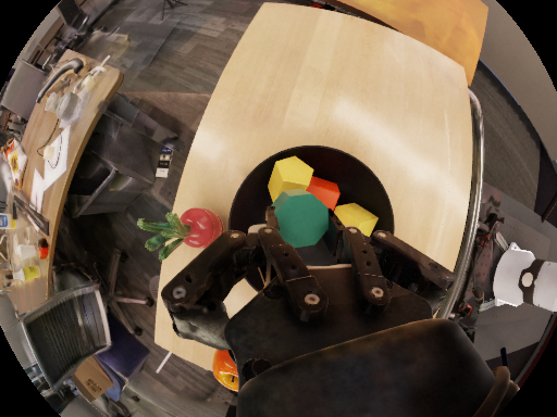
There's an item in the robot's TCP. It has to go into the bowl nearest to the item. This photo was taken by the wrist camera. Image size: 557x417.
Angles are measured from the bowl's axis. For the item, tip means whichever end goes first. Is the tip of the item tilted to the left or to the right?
The tip is tilted to the left.

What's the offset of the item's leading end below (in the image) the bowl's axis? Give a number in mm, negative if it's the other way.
-18.7

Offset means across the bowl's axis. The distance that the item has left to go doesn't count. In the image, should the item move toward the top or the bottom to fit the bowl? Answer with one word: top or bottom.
bottom

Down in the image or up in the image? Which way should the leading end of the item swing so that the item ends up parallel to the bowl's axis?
Down

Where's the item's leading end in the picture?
[293, 211]

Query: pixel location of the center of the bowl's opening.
[314, 230]

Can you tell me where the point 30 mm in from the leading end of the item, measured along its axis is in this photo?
[300, 219]

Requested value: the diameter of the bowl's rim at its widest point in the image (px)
164 px

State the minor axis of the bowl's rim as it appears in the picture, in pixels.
161 px

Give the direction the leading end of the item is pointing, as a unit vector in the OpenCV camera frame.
[-0.11, -0.18, 0.98]

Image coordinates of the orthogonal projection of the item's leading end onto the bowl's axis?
[316, 232]

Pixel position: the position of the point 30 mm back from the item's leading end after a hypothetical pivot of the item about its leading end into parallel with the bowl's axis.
[293, 210]

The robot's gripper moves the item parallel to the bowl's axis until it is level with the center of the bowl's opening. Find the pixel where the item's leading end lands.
[293, 211]
